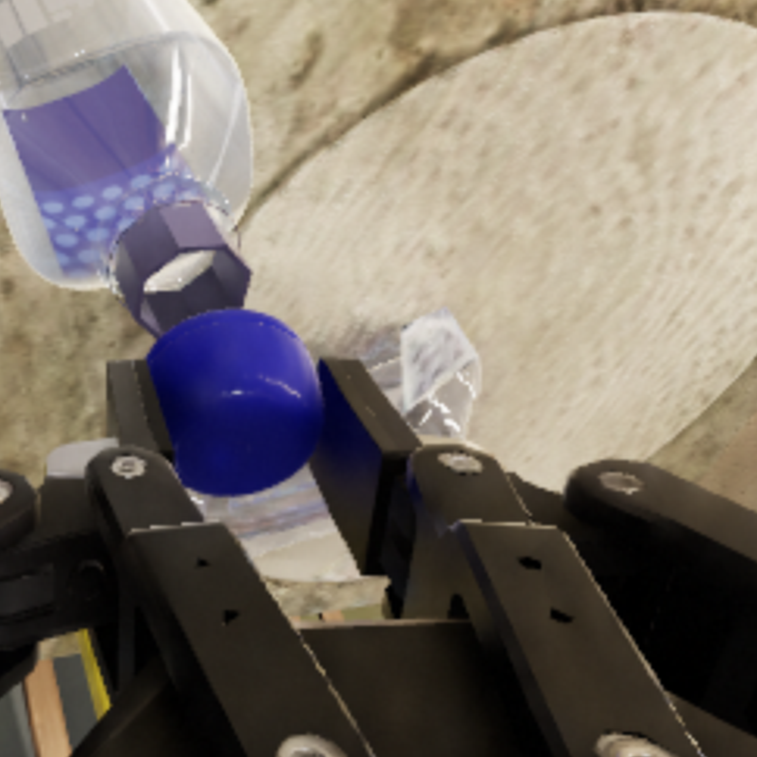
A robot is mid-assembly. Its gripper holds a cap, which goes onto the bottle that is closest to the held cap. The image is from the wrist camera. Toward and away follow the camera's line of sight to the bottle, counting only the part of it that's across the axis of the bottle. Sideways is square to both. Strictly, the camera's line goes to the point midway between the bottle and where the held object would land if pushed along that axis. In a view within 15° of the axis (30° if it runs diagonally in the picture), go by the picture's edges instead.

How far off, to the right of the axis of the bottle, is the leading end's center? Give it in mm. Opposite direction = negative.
-1.7

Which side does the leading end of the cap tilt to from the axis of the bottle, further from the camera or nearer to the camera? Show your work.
Leading end at [222, 370]
20 mm back along its center line: [238, 448]
If it were straight, that would be at [261, 446]
The difference has a component of 6.6 px nearer to the camera
At about 3.6 px/mm, that's 6.6 / 3.6 = 1.8 mm
Its back end leans asin(1.8 / 20) = 5° that way, so its leading end points further from the camera
So: Further

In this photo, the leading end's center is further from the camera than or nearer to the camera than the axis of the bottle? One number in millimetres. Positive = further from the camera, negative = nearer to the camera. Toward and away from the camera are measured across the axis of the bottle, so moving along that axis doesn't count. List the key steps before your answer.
Leading end at [222, 370], bottle at [192, 295]
Gap along the axis ≈ 28.2 mm
Pushed straight on, it lands at [175, 281]
Its miss has a component of 20.5 px nearer to the camera
Scale that way ≈ 3.56 px/mm
Offset = 20.5 / 3.56 = 5.8 mm
So: -5.8

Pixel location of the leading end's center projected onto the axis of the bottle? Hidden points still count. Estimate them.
[239, 384]
